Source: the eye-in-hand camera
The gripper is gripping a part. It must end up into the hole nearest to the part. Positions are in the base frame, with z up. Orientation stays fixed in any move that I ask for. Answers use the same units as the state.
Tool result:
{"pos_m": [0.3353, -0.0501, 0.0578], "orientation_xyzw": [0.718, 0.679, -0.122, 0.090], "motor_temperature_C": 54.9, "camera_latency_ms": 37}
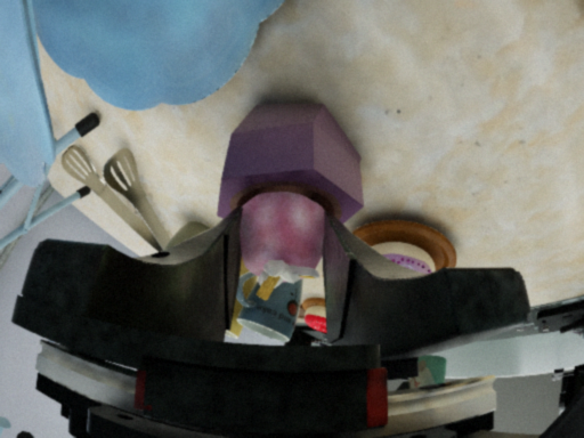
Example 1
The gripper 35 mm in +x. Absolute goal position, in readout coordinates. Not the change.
[0.3703, -0.0501, 0.0578]
